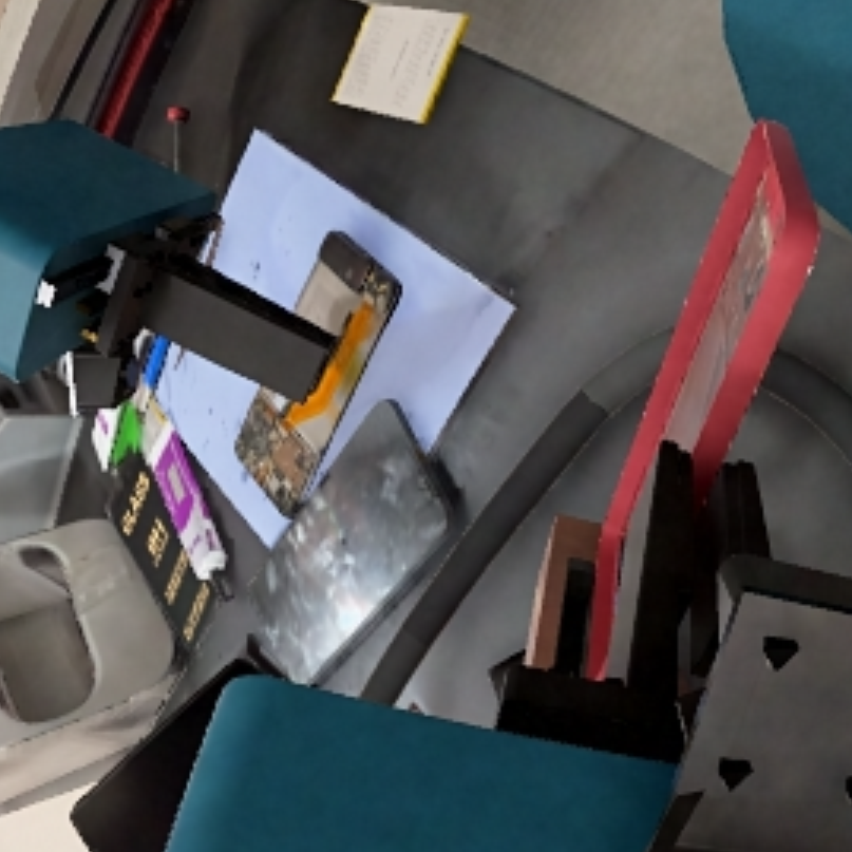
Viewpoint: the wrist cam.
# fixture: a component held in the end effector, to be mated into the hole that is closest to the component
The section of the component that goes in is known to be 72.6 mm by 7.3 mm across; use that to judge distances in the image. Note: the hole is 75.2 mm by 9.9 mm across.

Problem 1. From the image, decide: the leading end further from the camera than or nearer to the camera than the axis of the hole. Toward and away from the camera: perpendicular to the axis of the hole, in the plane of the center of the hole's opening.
further
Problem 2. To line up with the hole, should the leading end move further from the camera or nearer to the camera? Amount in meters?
nearer, 0.0103 m
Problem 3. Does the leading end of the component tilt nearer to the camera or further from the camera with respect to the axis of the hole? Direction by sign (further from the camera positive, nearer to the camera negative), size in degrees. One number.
-1
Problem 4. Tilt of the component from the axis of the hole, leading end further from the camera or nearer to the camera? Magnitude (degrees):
nearer, 1°
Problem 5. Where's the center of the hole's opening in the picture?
(572, 659)
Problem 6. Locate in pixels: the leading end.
(602, 620)
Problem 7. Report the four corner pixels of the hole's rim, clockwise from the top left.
(569, 567), (597, 574), (577, 766), (543, 760)
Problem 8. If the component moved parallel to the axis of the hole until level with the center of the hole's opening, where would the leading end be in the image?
(595, 640)
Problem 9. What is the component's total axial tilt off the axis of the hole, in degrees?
1°
